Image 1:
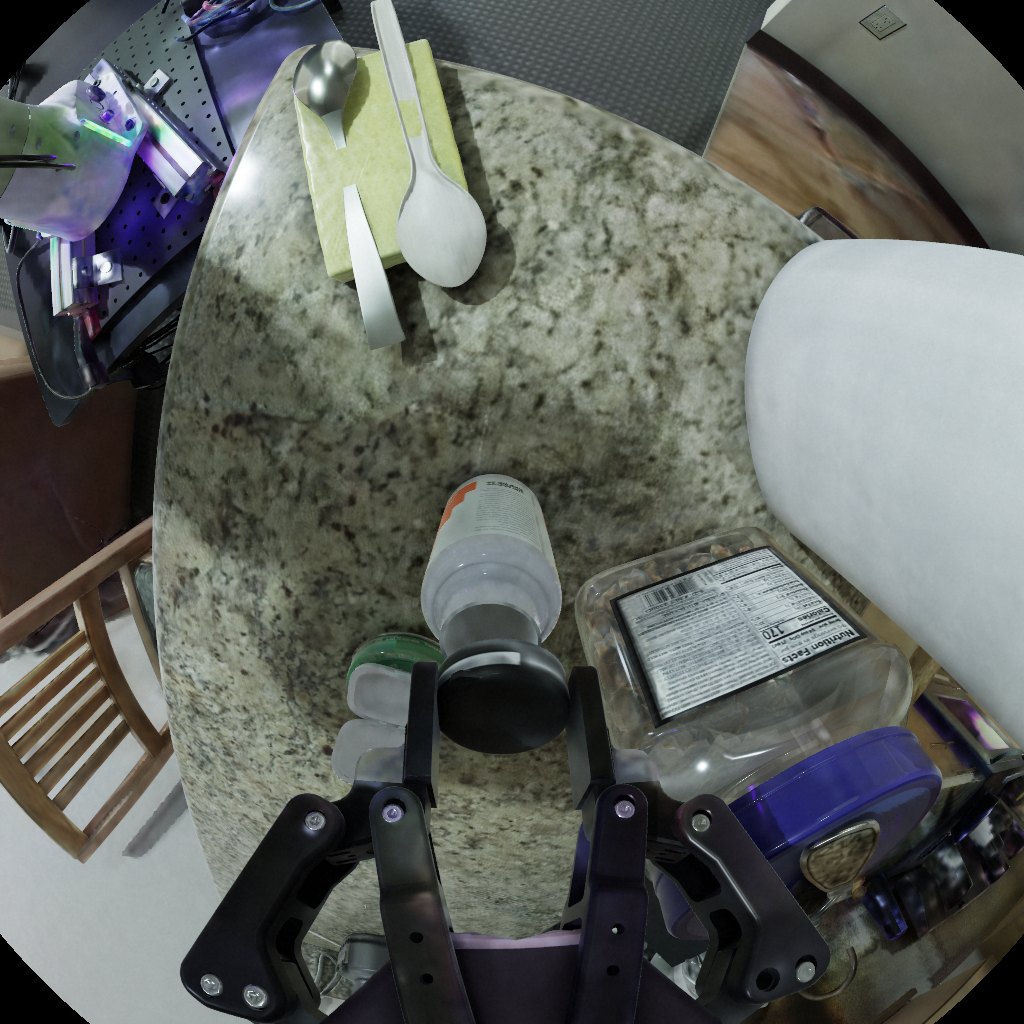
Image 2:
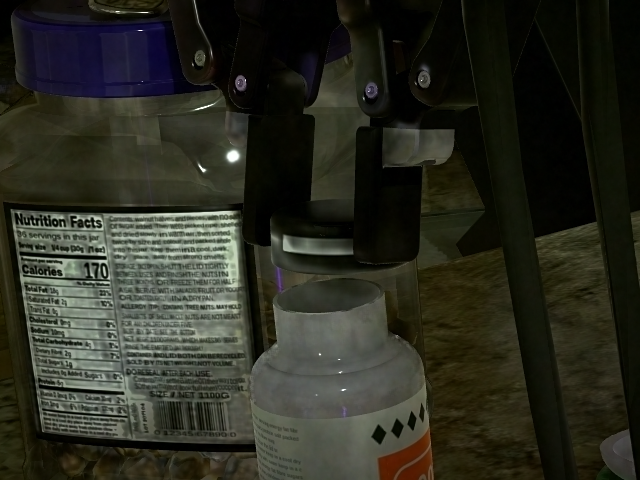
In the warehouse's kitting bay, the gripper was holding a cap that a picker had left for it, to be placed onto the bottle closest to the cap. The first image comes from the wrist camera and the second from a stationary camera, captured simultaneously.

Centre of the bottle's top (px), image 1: [490, 643]
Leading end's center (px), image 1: [501, 684]
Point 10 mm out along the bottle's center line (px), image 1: [489, 664]
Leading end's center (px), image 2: [341, 260]
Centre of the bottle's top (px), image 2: [328, 295]
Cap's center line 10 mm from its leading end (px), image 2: [340, 226]
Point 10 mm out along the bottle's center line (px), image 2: [325, 262]
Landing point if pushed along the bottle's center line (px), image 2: [343, 283]
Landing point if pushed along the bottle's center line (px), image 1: [501, 669]
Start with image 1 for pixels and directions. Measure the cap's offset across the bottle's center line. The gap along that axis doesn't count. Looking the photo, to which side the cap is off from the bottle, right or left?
Right
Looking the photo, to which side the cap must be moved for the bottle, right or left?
Left
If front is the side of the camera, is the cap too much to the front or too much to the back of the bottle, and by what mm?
Too much to the back, 10.8 mm.
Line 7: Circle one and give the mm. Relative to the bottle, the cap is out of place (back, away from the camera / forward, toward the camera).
Back, away from the camera, 10.8 mm
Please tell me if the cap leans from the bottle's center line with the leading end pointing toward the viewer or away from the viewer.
Toward
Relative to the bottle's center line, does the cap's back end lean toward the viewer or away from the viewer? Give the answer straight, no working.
Away
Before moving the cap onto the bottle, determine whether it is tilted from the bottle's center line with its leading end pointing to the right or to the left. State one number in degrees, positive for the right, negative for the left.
0
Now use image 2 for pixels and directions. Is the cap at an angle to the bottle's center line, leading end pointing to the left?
Yes
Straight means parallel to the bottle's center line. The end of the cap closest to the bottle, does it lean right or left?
It leans left.
